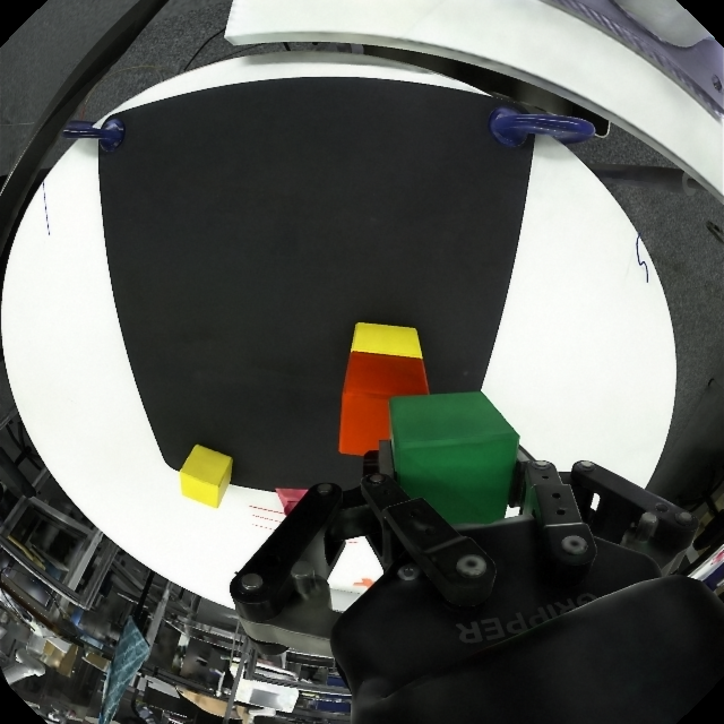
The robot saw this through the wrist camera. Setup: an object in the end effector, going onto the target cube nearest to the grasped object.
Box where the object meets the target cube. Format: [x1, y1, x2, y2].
[210, 300, 560, 650]
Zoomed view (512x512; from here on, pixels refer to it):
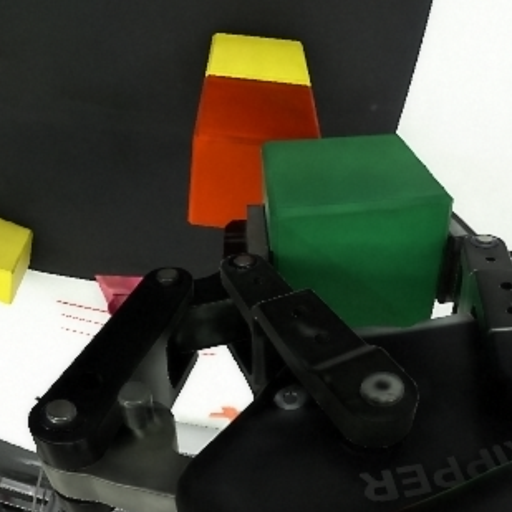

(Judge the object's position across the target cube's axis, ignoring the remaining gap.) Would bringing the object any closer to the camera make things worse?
Yes

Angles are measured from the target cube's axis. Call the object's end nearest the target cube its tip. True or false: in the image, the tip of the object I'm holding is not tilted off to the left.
False

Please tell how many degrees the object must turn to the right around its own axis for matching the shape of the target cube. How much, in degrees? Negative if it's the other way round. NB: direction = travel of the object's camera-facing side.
+9

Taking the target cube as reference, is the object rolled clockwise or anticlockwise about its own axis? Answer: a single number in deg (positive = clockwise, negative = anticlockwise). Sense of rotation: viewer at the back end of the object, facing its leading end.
-9

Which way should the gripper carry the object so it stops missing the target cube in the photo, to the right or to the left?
It should carry it to the left.

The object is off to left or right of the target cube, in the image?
Right

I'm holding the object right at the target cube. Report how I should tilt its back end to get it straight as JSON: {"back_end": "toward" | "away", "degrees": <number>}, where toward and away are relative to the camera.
{"back_end": "away", "degrees": 14}

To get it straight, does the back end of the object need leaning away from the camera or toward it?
Away from the camera

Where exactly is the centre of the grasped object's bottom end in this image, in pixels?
x=330, y=198

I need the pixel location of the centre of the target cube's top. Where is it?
x=251, y=190

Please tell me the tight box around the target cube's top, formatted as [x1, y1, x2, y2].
[188, 136, 322, 236]

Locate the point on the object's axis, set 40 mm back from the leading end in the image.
x=354, y=262

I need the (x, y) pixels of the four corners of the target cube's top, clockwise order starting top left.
x=194, y=136, x=322, y=149, x=299, y=236, x=188, y=225

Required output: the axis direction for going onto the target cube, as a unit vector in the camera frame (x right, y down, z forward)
[0.06, -0.50, 0.87]

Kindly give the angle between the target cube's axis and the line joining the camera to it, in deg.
42 degrees

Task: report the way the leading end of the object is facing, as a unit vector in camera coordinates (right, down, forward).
[0.02, -0.27, 0.96]

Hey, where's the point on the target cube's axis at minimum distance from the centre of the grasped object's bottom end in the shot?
x=250, y=220

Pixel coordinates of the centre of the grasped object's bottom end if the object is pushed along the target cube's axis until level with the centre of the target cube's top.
x=325, y=169

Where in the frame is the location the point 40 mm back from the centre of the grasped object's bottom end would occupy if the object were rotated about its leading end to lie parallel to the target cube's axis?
x=344, y=286
